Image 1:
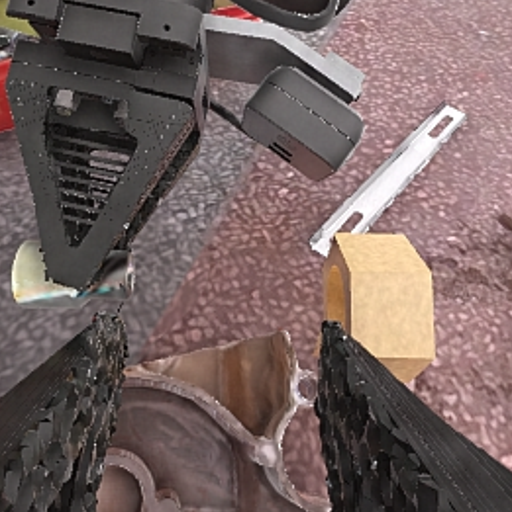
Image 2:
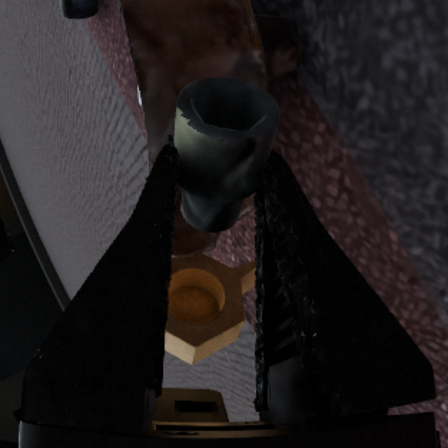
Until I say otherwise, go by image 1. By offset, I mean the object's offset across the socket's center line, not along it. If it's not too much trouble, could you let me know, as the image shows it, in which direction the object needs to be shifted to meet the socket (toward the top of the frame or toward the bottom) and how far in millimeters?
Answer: Toward the bottom of the frame, 9.6 mm

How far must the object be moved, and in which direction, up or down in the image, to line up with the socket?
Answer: 9.6 mm down

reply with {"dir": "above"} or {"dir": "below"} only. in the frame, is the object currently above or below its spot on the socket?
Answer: {"dir": "above"}
